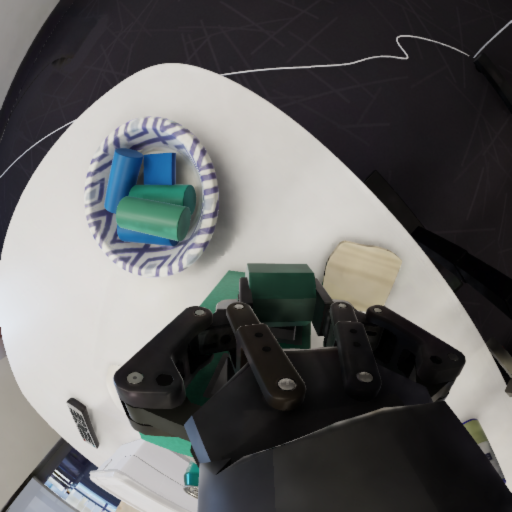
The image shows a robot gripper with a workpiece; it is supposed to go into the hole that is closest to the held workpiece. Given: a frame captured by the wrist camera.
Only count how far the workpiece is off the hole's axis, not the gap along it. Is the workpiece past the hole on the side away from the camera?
No
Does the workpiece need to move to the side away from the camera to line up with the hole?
Yes
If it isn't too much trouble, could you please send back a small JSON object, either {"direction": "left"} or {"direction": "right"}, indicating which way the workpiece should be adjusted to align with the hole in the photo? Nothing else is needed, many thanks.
{"direction": "left"}
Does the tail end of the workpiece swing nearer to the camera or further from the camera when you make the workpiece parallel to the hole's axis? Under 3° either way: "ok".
ok
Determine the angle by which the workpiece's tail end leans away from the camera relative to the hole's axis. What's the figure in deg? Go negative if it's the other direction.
-1
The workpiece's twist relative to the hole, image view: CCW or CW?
CCW
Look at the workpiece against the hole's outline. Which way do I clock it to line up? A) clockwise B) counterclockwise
A
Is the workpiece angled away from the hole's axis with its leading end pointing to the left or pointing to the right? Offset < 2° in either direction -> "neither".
neither
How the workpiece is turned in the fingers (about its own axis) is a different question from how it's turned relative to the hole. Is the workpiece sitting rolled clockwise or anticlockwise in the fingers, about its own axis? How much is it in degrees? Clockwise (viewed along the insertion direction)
2° anticlockwise
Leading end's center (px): [275, 320]
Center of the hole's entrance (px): [266, 319]
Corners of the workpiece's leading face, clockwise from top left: [244, 313], [299, 312], [306, 326], [246, 328]
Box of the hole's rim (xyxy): [228, 301, 297, 340]
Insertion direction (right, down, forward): [-0.07, 0.95, 0.31]
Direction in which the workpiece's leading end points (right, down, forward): [-0.05, 0.95, 0.32]
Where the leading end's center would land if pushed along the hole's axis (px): [274, 321]
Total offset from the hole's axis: 6 mm
